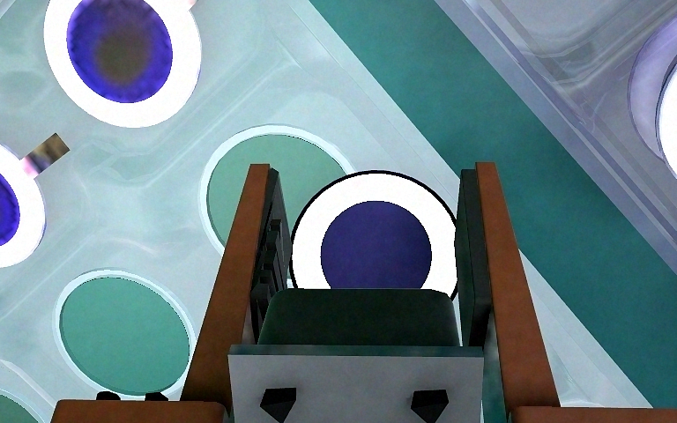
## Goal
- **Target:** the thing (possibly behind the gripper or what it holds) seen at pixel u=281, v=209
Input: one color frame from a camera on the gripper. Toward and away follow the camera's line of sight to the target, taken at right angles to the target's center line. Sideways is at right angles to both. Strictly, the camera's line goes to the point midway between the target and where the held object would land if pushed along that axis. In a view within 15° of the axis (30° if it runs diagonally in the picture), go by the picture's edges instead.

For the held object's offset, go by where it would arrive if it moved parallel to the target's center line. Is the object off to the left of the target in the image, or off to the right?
It's off to the right.

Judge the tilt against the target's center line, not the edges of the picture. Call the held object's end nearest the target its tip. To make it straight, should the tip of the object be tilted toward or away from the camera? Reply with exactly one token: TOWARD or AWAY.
TOWARD
